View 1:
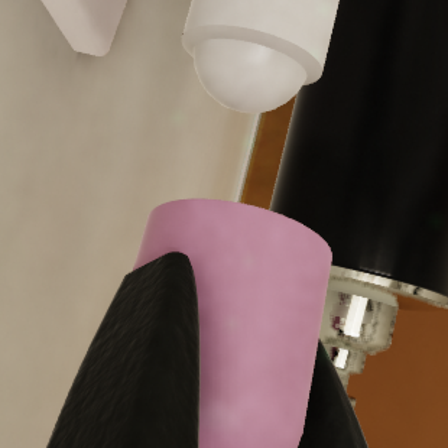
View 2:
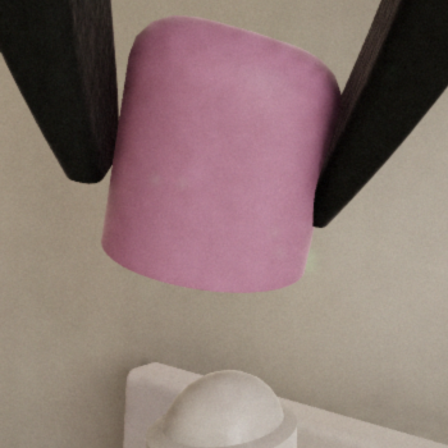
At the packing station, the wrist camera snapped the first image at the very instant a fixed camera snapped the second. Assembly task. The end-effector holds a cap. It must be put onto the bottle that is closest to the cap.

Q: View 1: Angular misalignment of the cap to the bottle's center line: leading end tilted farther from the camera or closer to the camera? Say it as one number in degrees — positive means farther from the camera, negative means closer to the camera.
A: 15
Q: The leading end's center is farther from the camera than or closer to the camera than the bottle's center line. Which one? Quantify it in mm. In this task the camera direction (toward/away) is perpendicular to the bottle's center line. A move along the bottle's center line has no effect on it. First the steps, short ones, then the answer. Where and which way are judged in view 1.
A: View 1: leading end at [238, 240], bottle at [238, 108]
View 2: leading end at [210, 253], bottle at [225, 374]
Let g be the gap along the axis, d the offset away from view 1's camera, and s the offset to the right in view 1
s ≈ 6.5 mm
In view 1 it looks 24.9 mm out along the axis: 0.96 g + 0.28 d - 0.01 s = 24.9
In view 2 it looks -3.1 mm across the axis (right is positive): -0.65 d - 0.76 s = -3.1
Solving: g = 26.8 mm, d = -2.8 mm
Answer: Closer, 2.8 mm
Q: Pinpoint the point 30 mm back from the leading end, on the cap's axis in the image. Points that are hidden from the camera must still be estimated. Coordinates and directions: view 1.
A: [204, 395]
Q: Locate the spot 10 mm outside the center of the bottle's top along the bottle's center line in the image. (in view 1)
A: [227, 154]
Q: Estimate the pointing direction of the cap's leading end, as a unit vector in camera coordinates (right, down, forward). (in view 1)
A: [0.21, -0.88, 0.43]
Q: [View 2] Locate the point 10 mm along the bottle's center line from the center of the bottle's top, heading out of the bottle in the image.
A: [226, 328]
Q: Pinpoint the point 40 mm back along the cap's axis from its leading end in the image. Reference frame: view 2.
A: [250, 42]
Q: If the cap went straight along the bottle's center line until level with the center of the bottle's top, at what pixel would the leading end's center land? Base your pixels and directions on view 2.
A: [208, 386]
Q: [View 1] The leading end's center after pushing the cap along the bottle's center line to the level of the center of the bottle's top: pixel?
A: [270, 112]
